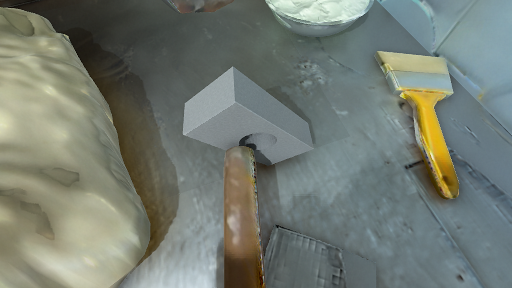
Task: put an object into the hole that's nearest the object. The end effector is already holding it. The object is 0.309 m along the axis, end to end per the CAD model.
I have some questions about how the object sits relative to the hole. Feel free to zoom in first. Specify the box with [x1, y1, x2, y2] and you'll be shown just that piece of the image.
[130, 80, 320, 270]
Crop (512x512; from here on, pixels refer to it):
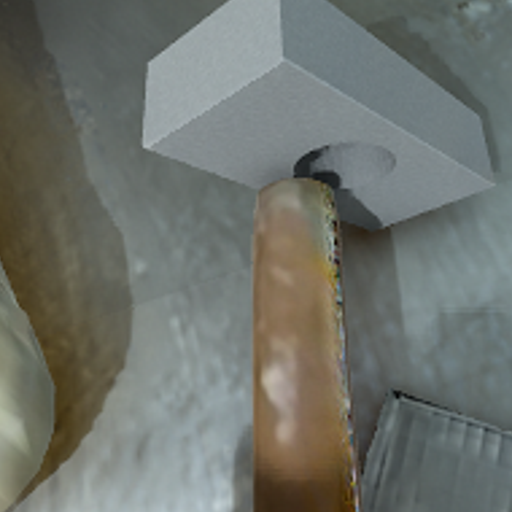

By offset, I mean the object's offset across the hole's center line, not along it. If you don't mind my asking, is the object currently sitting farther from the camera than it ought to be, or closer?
farther

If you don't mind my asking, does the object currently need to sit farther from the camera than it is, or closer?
closer

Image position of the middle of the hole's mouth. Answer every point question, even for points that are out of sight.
[345, 167]

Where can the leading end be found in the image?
[294, 190]

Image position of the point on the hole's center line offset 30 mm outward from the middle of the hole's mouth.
[354, 259]

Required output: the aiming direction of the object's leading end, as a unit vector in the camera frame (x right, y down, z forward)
[-0.08, -0.88, 0.46]

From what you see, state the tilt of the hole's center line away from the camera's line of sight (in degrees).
63

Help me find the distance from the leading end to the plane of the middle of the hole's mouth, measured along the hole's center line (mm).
2

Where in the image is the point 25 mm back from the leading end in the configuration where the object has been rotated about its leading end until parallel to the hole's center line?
[299, 263]

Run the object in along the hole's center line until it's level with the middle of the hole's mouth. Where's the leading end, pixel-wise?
[294, 186]
